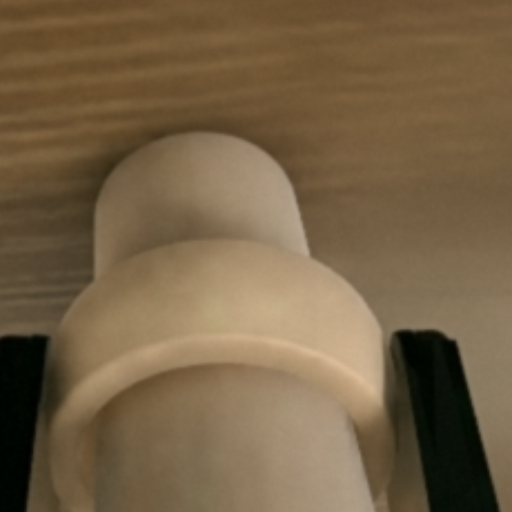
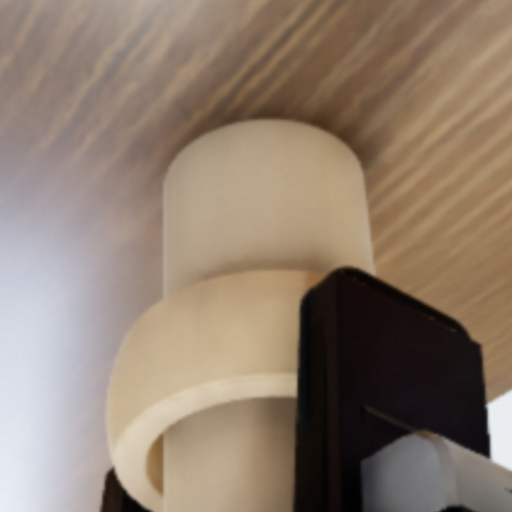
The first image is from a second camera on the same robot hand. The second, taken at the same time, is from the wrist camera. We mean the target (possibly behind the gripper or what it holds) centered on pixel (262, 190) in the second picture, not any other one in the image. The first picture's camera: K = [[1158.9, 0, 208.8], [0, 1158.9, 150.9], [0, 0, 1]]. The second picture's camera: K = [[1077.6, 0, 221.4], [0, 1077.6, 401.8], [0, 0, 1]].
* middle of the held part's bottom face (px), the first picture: (217, 358)
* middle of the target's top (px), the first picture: (196, 218)
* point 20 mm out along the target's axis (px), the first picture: (207, 307)
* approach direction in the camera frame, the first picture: [-0.08, -0.54, 0.84]
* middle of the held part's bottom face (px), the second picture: (269, 365)
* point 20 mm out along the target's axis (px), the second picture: (269, 305)
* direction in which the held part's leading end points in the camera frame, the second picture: [-0.01, -0.83, 0.55]
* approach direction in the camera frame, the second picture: [-0.03, -0.88, 0.47]
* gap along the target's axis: 29.5 mm
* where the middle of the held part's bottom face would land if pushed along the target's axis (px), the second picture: (259, 192)
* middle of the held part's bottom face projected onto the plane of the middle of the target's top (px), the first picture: (199, 219)

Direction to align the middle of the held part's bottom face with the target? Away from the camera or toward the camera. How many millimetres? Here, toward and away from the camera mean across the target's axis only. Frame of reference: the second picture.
toward, 0.2 mm

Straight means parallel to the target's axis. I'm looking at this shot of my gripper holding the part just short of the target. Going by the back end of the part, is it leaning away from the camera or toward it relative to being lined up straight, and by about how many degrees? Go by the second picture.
Toward the camera, 5.4°

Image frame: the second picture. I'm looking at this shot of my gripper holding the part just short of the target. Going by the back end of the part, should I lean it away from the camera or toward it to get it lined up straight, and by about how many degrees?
Away from the camera, 5.4°

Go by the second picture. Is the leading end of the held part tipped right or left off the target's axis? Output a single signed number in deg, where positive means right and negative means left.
0.7
